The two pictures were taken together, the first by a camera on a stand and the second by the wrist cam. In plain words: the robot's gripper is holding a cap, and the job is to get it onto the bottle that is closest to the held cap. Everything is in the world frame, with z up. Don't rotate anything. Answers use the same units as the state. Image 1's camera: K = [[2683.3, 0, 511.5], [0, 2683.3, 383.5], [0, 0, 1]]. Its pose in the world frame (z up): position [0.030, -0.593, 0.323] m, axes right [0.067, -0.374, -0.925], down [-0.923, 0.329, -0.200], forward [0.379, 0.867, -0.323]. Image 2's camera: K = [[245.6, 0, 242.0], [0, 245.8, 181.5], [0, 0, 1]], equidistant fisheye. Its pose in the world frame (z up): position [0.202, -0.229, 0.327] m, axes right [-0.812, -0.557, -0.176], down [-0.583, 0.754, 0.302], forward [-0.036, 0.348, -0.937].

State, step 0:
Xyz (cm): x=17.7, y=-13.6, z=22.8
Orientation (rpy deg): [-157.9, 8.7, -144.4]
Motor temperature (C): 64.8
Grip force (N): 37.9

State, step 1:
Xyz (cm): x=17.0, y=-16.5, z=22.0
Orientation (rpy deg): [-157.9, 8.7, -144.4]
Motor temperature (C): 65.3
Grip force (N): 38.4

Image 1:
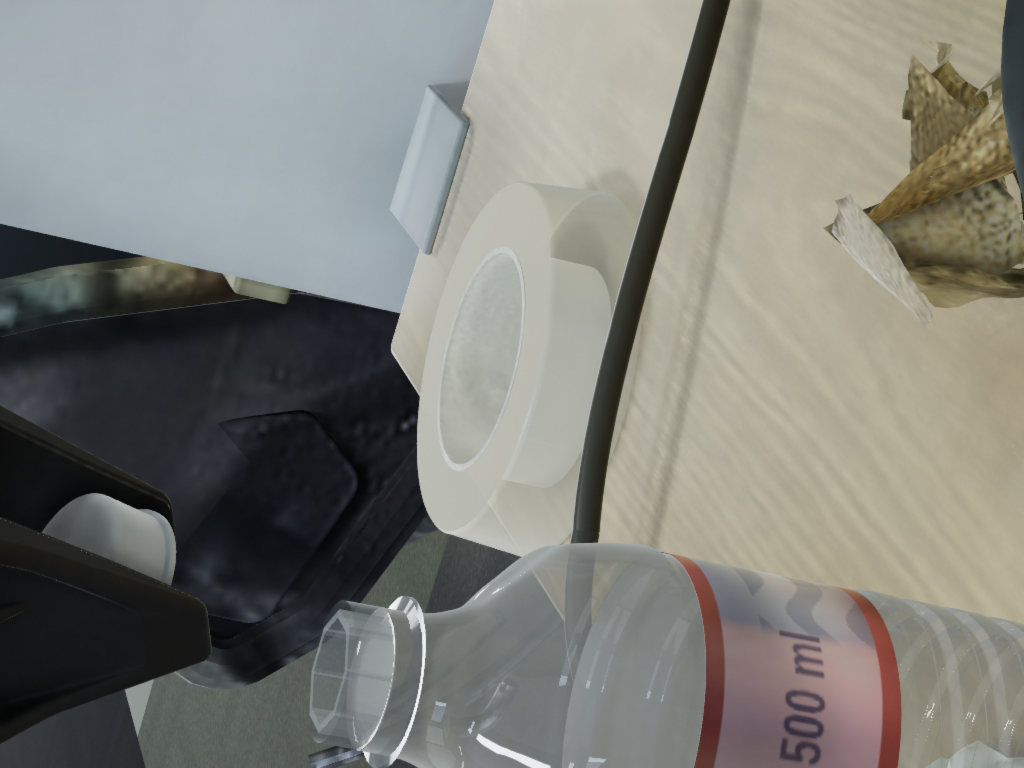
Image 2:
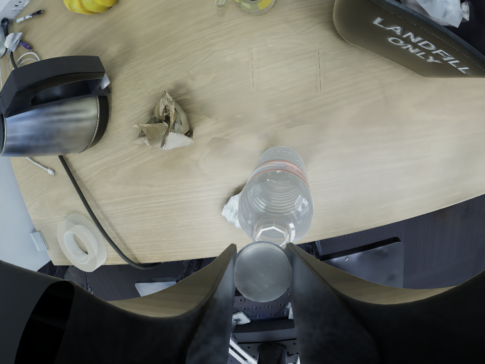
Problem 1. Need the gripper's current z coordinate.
22.0 cm
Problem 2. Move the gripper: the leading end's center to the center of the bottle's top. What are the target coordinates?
x=16.4, y=-16.0, z=18.1
